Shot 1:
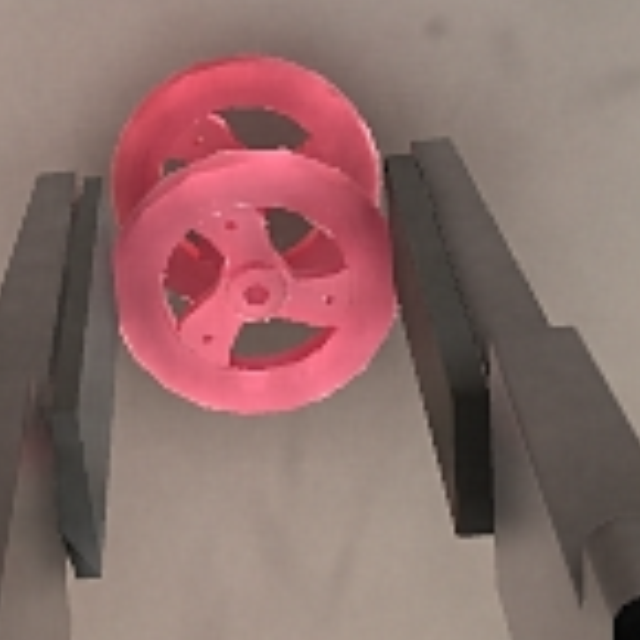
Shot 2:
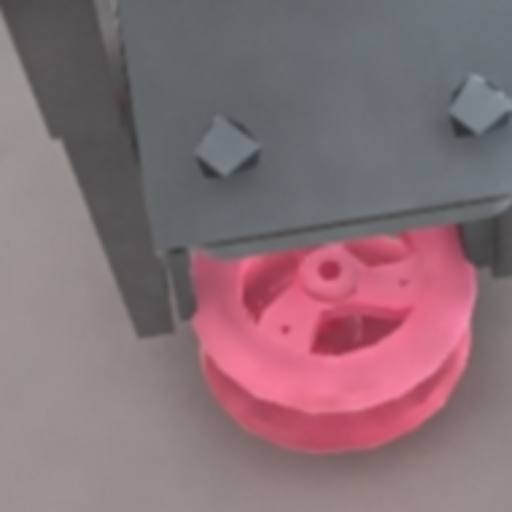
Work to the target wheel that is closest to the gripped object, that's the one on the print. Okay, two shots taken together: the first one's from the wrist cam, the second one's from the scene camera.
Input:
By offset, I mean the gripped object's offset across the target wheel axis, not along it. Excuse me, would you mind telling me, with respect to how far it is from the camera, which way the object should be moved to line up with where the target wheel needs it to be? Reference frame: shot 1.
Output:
Nearer the camera
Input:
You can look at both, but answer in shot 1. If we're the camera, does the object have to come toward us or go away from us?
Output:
toward us
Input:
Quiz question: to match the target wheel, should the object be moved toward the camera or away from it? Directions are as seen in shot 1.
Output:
Toward it
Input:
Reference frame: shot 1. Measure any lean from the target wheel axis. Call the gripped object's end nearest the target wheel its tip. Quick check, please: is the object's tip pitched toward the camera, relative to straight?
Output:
Yes
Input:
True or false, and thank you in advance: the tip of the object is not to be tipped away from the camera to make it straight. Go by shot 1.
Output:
False
